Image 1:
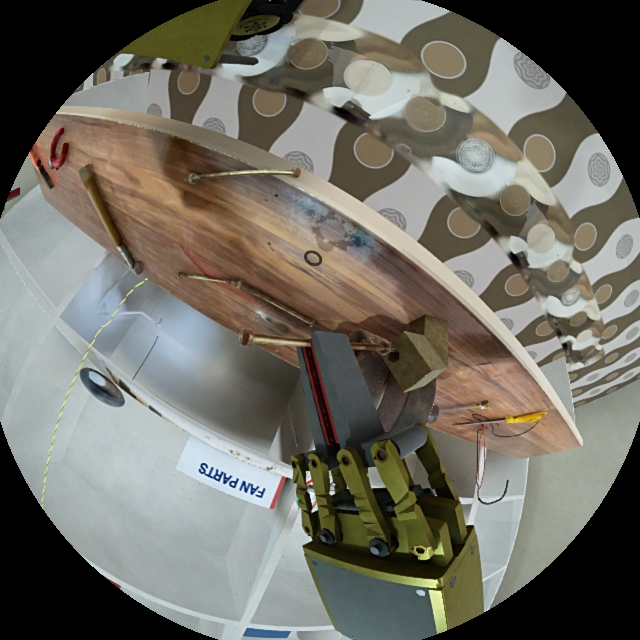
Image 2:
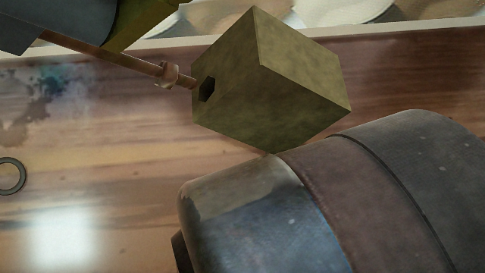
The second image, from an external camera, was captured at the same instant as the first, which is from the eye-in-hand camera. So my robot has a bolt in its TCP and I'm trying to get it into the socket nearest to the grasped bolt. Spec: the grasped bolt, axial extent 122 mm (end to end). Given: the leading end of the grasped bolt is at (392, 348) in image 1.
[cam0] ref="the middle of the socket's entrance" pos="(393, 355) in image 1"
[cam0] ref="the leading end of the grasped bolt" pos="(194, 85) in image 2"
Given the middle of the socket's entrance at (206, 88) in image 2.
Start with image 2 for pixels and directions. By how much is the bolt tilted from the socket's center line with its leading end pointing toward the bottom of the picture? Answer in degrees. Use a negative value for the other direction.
-4
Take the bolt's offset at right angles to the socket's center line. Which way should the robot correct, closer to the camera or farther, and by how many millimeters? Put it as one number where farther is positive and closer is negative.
-6.1 mm
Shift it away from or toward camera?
Toward
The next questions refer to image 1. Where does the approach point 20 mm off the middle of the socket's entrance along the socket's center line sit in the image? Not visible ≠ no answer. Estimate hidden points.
(381, 355)
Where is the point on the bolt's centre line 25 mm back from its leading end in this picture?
(374, 347)
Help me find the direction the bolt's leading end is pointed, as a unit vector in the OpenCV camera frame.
[0.77, 0.12, 0.63]
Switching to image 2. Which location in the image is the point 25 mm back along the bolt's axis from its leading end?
(135, 64)
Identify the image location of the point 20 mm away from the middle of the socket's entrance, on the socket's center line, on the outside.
(161, 68)
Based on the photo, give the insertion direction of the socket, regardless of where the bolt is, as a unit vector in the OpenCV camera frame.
[0.76, 0.31, 0.57]
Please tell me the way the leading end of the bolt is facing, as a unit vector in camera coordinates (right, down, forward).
[0.79, 0.23, 0.57]
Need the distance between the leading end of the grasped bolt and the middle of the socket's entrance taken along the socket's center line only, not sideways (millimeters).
2.1
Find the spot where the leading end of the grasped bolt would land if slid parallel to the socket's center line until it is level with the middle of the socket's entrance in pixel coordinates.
(199, 87)
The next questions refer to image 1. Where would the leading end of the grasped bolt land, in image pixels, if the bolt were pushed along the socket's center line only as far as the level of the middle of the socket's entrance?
(394, 348)
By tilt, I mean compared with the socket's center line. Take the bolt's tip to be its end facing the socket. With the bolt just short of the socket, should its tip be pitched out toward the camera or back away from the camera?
Back away from the camera
